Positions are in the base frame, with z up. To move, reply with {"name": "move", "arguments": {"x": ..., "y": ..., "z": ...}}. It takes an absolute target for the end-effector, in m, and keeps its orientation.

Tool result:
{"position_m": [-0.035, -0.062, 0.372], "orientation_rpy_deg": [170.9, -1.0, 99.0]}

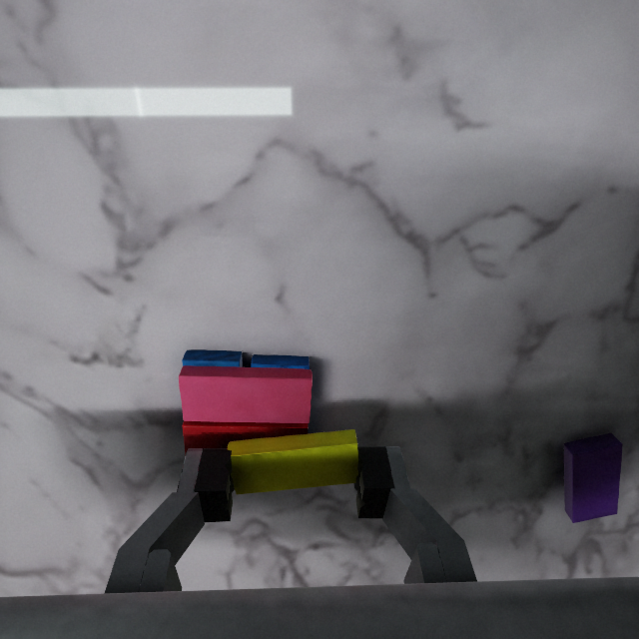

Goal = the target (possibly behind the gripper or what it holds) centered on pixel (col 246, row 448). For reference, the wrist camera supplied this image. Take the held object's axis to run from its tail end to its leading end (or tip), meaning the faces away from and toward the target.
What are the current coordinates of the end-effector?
[-0.035, -0.062, 0.372]

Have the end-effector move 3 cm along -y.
{"name": "move", "arguments": {"x": -0.035, "y": -0.092, "z": 0.372}}

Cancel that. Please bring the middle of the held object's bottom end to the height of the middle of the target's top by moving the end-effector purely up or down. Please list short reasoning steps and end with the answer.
Now at [-0.035, -0.062, 0.372]
Move by [0.000, 0.000, -0.003]
x: -0.035 + 0.000 = -0.035
y: -0.062 + 0.000 = -0.062
z: 0.372 - 0.003 = 0.369
Answer: {"name": "move", "arguments": {"x": -0.035, "y": -0.062, "z": 0.369}}
